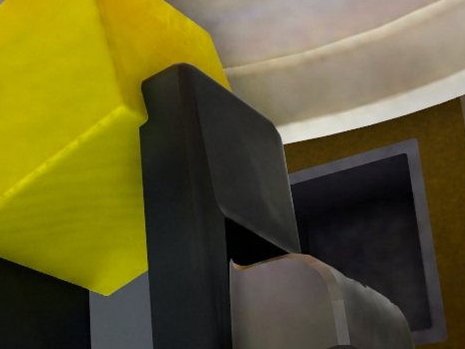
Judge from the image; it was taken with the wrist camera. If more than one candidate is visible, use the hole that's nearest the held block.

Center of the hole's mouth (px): (338,254)
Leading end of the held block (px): (160,161)
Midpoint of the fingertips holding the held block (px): (115,151)
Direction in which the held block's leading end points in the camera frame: [0.63, 0.41, 0.67]
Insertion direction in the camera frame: [0.63, 0.40, 0.67]
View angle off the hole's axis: 32 degrees
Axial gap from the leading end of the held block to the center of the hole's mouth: 0.0502 m
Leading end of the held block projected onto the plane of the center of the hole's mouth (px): (329,248)
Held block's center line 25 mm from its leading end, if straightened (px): (41,99)
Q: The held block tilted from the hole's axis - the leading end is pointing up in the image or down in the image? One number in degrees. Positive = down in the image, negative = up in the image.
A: 1
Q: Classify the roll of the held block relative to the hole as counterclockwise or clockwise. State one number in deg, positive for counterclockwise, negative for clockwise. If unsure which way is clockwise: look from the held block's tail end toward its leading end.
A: 18
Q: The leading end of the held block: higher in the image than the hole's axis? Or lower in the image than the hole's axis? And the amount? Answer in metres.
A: Higher, 0.0002 m
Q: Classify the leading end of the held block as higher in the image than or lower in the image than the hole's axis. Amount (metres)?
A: Higher, 0.0002 m
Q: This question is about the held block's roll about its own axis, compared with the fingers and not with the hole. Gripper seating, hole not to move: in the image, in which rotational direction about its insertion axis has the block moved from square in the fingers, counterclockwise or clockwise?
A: Counterclockwise
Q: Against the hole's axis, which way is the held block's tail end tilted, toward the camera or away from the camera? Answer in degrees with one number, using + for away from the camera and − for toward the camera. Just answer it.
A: 0
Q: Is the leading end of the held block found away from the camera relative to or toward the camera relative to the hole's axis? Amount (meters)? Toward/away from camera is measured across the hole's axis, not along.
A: Away, 0.0022 m
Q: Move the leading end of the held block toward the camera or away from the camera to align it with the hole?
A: Toward
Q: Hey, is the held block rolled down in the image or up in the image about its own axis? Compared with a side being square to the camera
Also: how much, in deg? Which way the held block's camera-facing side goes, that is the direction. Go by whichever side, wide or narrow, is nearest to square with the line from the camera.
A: Down, 36 degrees
